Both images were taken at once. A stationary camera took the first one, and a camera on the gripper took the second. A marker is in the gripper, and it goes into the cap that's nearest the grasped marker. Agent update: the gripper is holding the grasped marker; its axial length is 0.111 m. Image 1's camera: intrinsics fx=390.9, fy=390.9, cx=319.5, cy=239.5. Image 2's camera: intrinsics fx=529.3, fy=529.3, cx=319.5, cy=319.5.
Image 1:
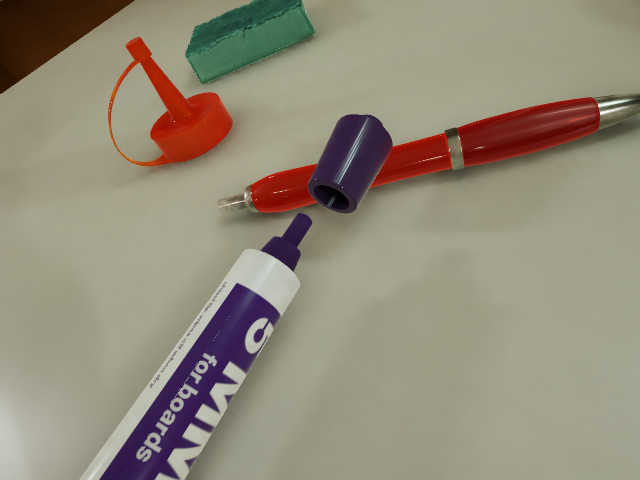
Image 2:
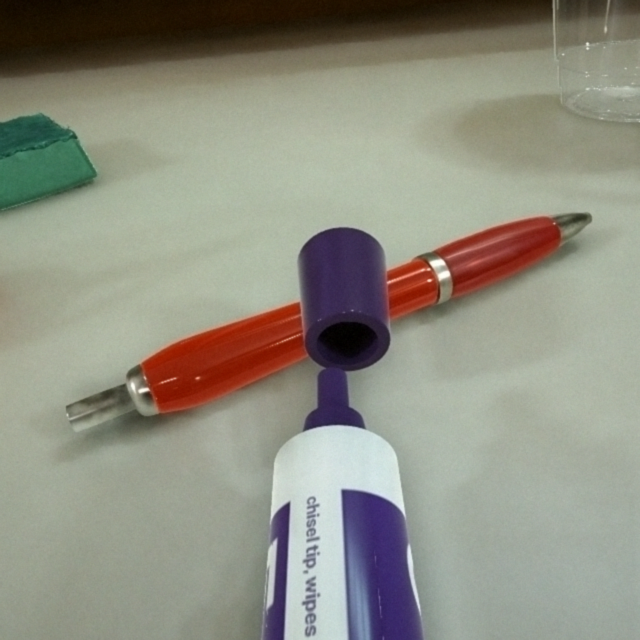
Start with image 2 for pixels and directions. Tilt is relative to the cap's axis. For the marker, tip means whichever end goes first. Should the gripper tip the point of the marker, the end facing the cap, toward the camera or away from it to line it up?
Toward the camera
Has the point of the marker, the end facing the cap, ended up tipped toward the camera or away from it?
Away from it
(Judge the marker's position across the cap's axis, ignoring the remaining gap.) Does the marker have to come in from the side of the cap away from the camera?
No
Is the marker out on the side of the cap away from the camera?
No
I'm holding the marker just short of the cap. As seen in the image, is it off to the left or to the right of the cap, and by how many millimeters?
To the left, 3.0 mm
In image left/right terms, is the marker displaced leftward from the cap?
Yes
